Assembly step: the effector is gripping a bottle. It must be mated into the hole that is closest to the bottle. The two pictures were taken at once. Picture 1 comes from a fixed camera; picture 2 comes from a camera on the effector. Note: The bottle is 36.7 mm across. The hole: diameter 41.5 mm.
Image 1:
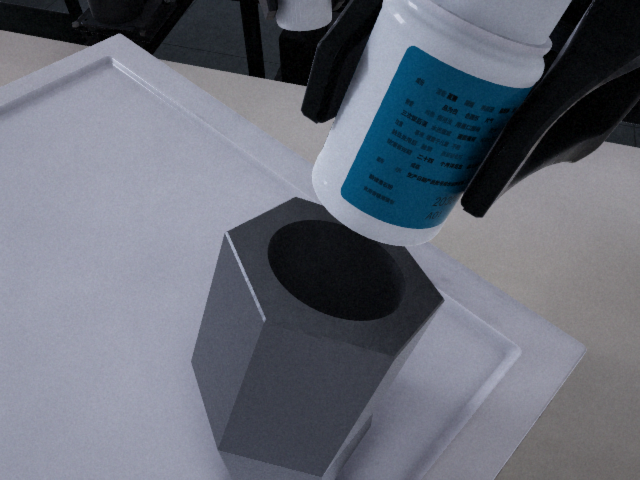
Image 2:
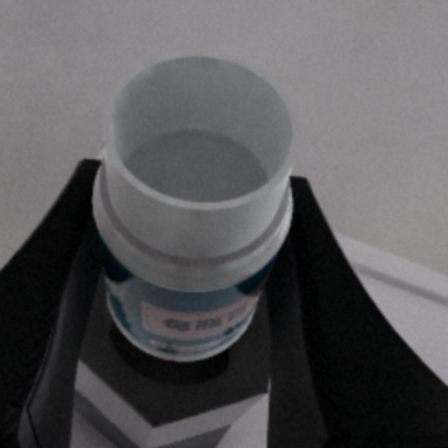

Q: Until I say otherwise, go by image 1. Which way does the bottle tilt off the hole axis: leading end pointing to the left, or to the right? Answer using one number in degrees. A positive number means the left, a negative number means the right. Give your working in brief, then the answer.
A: Leading end at [374, 201]
50 mm back along its center line: [472, 17]
If it were straight, that would be at [461, 11]
The difference has a component of 12.5 px to the right
At about 4.81 px/mm, that's 12.5 / 4.81 = 2.6 mm
Its back end leans asin(2.6 / 50) = 3° that way, so its leading end points to the left
Answer: 3

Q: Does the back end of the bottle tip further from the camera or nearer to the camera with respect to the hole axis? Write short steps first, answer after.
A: Leading end at [374, 201]
50 mm back along its center line: [472, 17]
If it were straight, that would be at [461, 11]
The difference has a component of 1.3 px nearer to the camera
At about 0.86 px/mm, that's 1.3 / 0.86 = 1.5 mm
Its back end leans asin(1.5 / 50) = 2° that way, so its leading end points further from the camera
Answer: nearer

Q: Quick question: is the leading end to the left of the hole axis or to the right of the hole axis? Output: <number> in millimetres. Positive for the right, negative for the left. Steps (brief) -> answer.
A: Leading end at [374, 201], hole at [338, 265]
Gap along the axis ≈ 22.9 mm
Pushed straight in, it lands at [345, 264]
Its miss has a component of 6.5 px to the right
Scale that way ≈ 3.48 px/mm
Offset = 6.5 / 3.48 = 1.9 mm
Answer: 1.9

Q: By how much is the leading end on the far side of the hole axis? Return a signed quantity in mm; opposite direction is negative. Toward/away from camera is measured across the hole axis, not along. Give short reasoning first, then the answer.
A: Image 1: leading end at [374, 201], hole at [338, 265]
Image 2: leading end at [181, 292], hole at [179, 313]
Let g be the gap along the axis, d the offset away from image 1's camera, and s the offset to the right in image 1
s ≈ 1.9 mm
In image 1 it looks 19.5 mm out along the axis: 0.79 g + 0.61 d = 19.5
In image 2 it looks 5.2 mm out along the axis: 0.33 g - 0.87 d - 0.36 s = 5.2
Solving: g = 23.1 mm, d = 2.0 mm
Answer: 2.0

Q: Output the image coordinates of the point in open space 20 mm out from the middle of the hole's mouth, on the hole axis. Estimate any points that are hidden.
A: [362, 210]

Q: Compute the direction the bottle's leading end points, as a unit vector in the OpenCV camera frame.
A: [-0.34, 0.72, 0.61]

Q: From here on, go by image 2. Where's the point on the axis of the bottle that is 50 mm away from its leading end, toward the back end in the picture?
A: [194, 186]

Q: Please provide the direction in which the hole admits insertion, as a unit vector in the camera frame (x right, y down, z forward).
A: [-0.11, 0.52, 0.85]

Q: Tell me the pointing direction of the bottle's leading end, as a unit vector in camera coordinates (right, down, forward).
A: [-0.05, 0.54, 0.84]

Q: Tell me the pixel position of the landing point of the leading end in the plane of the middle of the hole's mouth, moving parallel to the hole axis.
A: [173, 321]

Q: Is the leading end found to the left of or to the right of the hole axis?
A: left
